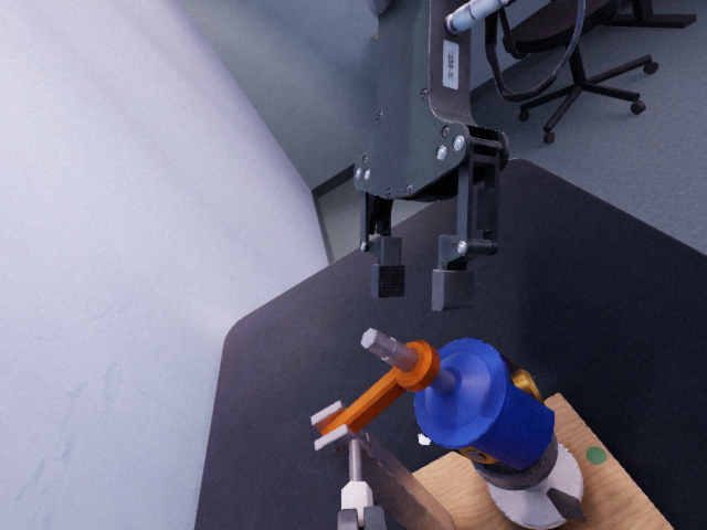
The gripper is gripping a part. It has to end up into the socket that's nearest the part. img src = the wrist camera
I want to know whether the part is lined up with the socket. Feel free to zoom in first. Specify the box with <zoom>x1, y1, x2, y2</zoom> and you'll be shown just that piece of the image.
<zoom>280, 380, 400, 500</zoom>
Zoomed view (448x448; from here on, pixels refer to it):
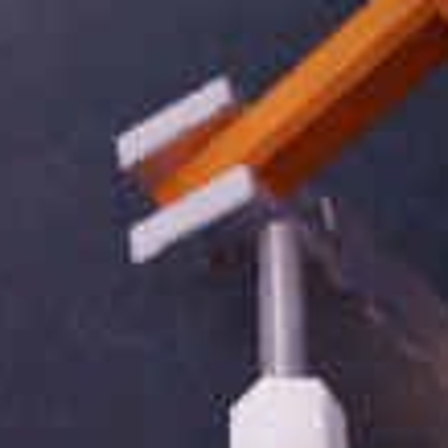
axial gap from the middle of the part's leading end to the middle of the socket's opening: 1.8 mm
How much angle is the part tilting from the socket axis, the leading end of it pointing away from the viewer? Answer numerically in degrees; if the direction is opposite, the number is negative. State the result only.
8
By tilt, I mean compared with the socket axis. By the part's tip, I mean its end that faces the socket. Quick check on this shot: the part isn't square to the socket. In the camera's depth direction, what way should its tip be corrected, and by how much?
Toward the camera, 8°
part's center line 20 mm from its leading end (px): (284, 354)
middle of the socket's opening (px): (228, 262)
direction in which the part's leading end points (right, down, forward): [-0.03, -0.39, 0.92]
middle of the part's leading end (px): (280, 232)
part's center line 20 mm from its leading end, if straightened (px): (309, 364)
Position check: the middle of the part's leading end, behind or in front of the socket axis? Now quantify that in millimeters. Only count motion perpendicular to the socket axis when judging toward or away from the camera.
6.1 mm in front
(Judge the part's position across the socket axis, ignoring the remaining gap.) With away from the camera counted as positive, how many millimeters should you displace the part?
6.1 mm
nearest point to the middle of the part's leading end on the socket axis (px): (230, 273)
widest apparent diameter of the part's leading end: 43 px
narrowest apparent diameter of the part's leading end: 32 px
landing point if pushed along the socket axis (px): (277, 221)
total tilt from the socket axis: 12°
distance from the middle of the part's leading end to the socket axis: 10.1 mm
